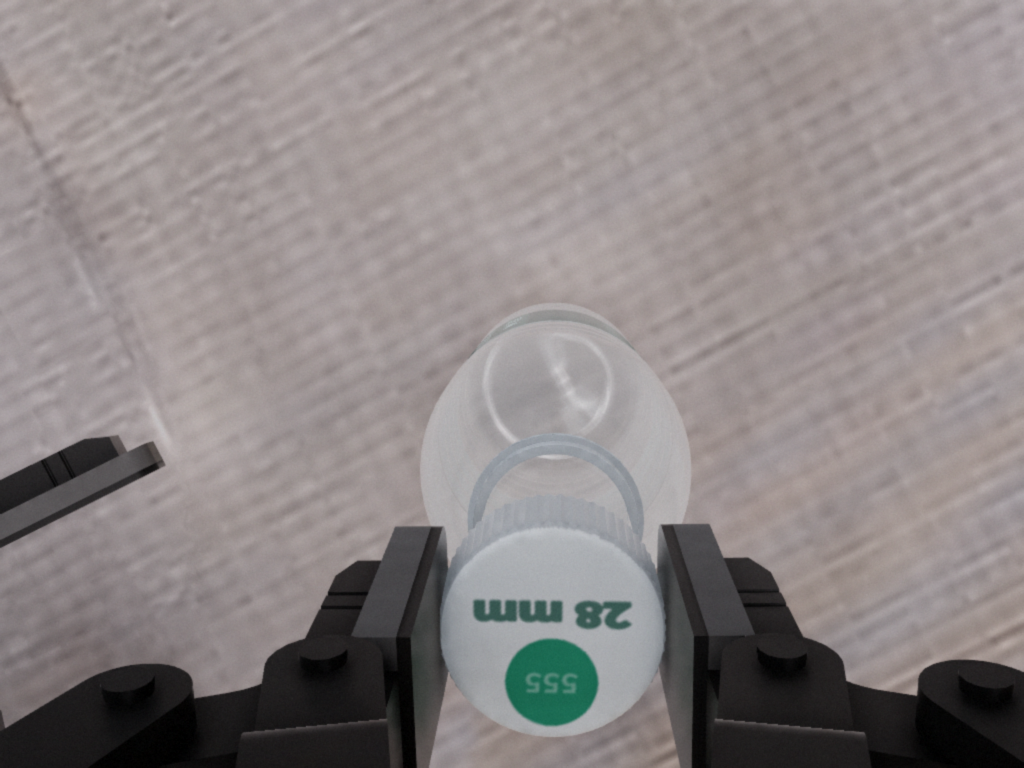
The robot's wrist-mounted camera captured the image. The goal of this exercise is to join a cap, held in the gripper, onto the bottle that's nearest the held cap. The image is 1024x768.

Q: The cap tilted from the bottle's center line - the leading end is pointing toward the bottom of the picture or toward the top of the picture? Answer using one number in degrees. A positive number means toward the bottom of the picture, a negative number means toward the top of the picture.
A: -4.5
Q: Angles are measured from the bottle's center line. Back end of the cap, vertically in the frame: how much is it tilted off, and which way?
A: 4.5°, down
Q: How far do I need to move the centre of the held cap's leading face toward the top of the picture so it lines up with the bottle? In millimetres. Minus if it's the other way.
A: 1.7
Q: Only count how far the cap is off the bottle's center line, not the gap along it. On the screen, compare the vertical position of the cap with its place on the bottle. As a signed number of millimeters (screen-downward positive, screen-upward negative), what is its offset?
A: +1.7 mm
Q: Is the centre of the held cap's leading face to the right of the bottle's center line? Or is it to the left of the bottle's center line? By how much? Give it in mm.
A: 0.7 mm left
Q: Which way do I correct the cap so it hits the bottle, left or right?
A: right
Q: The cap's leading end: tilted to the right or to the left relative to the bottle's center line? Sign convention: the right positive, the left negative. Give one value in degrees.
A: -0.1
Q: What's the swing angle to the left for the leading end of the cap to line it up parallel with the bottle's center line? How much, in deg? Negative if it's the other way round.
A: -0.1
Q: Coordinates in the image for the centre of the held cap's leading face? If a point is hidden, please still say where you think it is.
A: [551, 597]
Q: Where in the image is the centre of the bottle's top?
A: [555, 543]
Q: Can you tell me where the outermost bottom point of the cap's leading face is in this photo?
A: [551, 698]
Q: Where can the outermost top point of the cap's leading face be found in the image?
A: [552, 492]
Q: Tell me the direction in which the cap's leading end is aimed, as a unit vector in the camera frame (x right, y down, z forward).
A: [0.03, -0.16, 0.99]
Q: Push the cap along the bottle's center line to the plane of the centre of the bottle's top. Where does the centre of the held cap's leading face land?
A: [551, 553]
